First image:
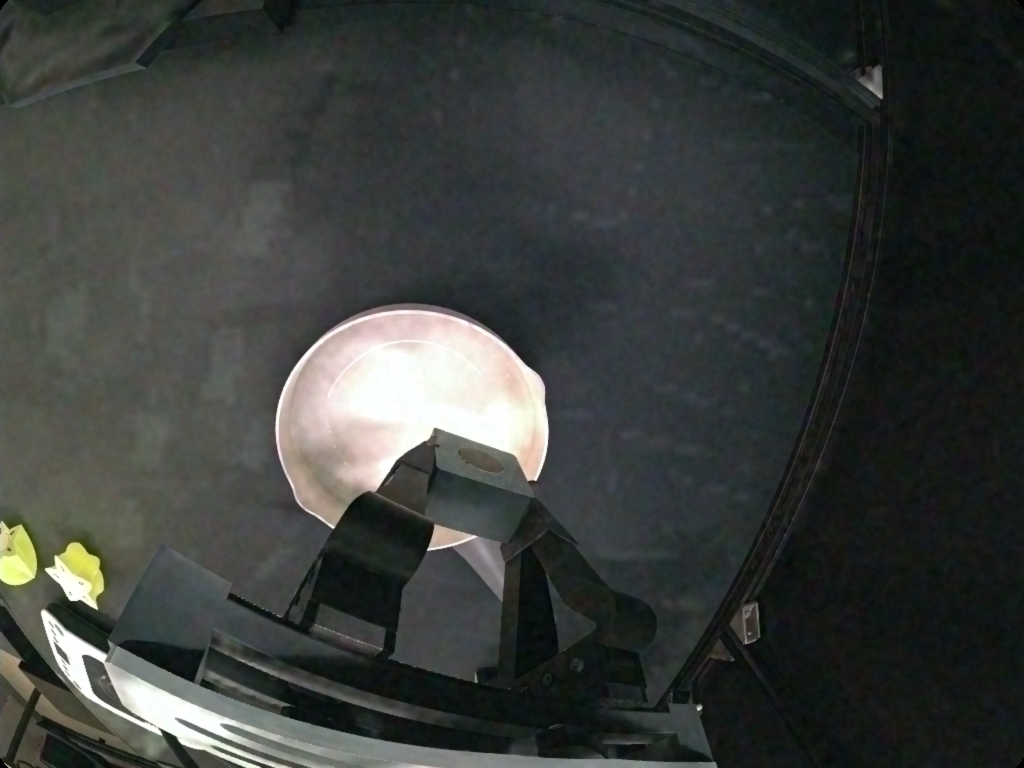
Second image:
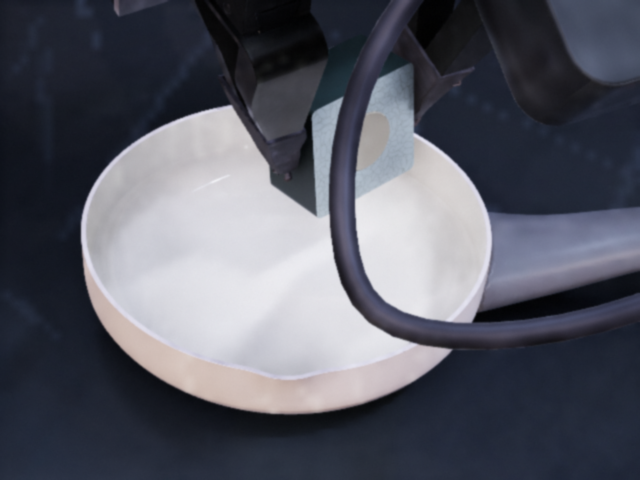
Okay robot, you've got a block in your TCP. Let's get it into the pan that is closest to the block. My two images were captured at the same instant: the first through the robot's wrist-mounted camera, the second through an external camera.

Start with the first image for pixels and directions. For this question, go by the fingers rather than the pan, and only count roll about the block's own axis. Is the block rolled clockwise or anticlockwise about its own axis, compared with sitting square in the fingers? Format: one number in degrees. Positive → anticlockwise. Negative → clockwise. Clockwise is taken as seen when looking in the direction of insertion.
9
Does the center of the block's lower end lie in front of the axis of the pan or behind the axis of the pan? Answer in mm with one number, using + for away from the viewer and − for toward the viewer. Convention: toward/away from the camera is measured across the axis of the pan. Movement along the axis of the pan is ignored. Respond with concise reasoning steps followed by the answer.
The first image: leading end at [465, 462], pan at [409, 445]
The second image: leading end at [342, 177], pan at [283, 225]
Let g be the gap along the axis, d the offset away from the first image's camera, and s the offset to the right in the first image
s ≈ 22.6 mm
In the first image it looks 6.7 mm out along the axis: 0.49 g + 0.86 d - 0.11 s = 6.7
In the second image it looks 14.5 mm out along the axis: 0.76 g - 0.26 d + 0.6 s = 14.5
Solving: g = 4.1 mm, d = 8.3 mm
=> 8.3
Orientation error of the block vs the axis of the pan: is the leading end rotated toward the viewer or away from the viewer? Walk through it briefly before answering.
Leading end at [465, 462]
30 mm back along its center line: [474, 499]
If it were straight, that would be at [474, 506]
The difference has a component of 6.4 px toward the viewer
At about 2.19 px/mm, that's 6.4 / 2.19 = 2.9 mm
Its tail end leans asin(2.9 / 30) = 6° that way, so its leading end points away from the viewer
=> Away
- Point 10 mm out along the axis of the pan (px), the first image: [409, 458]
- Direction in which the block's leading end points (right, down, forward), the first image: [-0.19, -0.27, 0.94]
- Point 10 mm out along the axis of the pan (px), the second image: [284, 197]
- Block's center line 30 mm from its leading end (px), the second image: [339, 91]
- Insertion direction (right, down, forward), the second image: [-0.05, 0.75, 0.66]
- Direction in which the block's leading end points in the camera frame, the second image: [0.04, 0.78, 0.63]
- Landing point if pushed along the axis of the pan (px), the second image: [341, 188]
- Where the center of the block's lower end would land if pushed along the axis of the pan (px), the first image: [464, 457]
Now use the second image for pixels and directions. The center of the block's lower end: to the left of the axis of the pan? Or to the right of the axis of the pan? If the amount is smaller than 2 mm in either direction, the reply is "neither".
Right
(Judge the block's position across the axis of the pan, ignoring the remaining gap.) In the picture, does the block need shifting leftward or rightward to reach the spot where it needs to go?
It needs shifting leftward.
